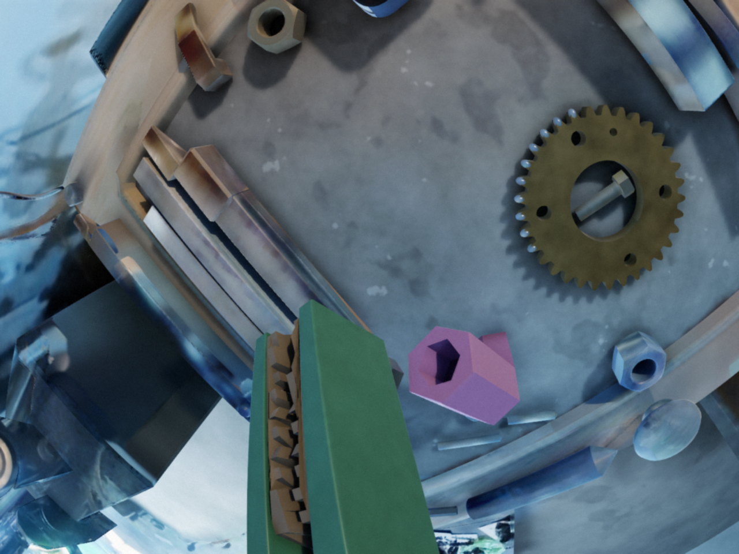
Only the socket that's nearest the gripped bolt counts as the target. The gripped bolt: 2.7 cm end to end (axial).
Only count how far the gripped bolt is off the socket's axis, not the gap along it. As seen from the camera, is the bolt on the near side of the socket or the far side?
near

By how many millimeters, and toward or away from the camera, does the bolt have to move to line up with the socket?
5.2 mm away from the camera.

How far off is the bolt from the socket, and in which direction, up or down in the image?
11.5 mm down

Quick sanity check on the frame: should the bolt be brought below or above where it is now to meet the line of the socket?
Above

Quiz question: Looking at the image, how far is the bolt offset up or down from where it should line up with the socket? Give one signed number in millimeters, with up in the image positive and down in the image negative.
-11.5 mm
